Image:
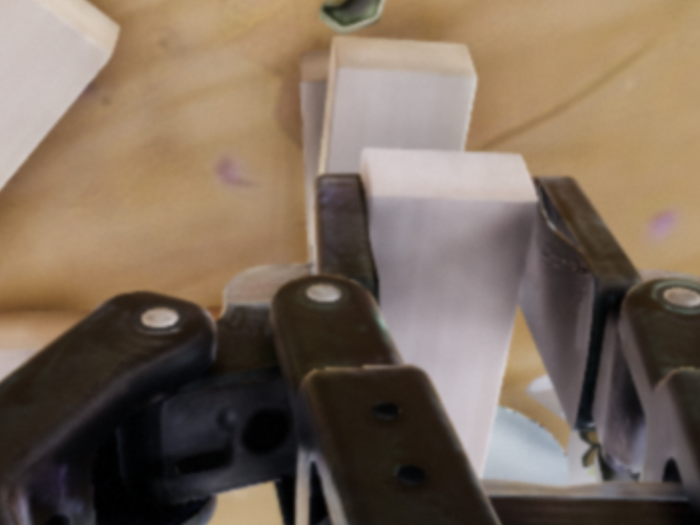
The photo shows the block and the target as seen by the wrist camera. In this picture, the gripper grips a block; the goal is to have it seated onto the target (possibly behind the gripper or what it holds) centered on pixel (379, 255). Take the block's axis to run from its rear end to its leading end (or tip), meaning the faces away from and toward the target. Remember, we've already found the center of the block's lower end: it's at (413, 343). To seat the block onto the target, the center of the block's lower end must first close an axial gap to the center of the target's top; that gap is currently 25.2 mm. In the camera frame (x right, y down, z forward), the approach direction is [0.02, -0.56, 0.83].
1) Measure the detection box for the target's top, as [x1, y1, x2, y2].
[297, 65, 480, 410]

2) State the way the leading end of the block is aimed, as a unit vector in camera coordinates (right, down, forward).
[0.01, -0.56, 0.83]

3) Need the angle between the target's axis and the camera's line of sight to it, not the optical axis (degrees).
34

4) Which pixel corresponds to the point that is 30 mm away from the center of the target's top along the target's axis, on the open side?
(392, 355)

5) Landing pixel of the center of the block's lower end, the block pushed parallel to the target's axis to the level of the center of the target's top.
(400, 261)

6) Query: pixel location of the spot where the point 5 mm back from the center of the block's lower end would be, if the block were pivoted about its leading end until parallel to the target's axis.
(416, 362)

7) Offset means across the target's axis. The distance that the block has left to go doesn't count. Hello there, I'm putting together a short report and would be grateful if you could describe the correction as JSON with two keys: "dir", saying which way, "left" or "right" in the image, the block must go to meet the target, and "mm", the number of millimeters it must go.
{"dir": "left", "mm": 3.8}

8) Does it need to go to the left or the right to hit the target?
left

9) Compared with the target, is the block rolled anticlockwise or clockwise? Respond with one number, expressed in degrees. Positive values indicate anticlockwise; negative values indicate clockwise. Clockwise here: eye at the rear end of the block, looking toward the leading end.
1

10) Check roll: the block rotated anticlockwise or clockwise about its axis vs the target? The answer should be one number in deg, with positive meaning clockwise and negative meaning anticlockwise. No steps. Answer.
-1

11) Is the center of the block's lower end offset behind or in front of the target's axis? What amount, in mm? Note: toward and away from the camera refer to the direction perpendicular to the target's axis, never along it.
1.9 mm behind

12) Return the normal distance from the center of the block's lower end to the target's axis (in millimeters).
4.2
